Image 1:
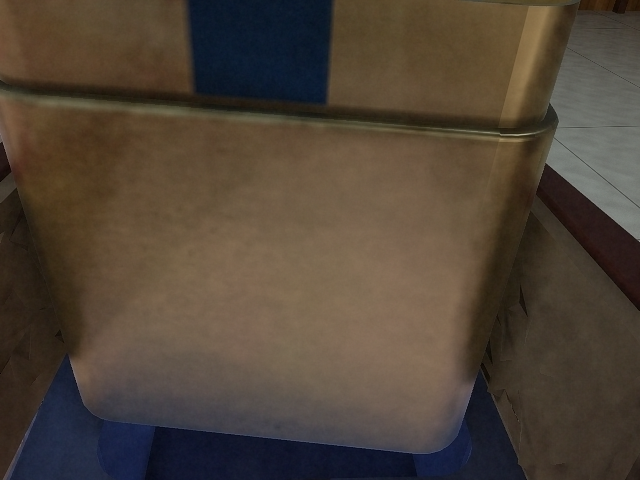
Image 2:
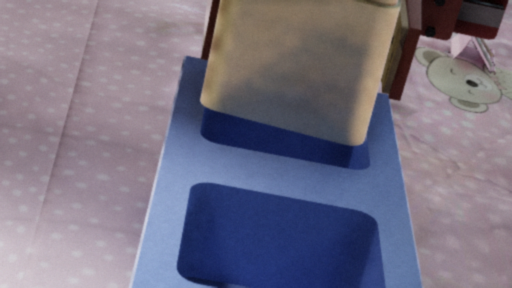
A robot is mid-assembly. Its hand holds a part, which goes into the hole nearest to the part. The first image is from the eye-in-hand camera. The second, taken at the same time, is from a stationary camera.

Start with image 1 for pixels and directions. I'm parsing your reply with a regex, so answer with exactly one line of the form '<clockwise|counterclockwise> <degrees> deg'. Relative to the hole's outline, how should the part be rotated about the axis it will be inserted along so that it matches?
counterclockwise 8 deg
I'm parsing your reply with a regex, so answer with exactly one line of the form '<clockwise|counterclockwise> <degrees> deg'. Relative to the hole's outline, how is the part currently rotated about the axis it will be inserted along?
clockwise 8 deg
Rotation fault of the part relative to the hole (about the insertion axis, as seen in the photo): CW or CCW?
CW
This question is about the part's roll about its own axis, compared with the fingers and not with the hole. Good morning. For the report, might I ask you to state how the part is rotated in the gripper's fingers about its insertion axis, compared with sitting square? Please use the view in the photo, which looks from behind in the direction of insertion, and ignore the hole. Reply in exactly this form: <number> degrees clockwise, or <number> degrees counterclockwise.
8 degrees clockwise
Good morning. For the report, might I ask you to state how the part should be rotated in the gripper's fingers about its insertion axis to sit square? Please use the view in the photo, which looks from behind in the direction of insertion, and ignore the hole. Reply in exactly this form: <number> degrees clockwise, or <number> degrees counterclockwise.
8 degrees counterclockwise
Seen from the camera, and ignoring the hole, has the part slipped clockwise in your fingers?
Yes
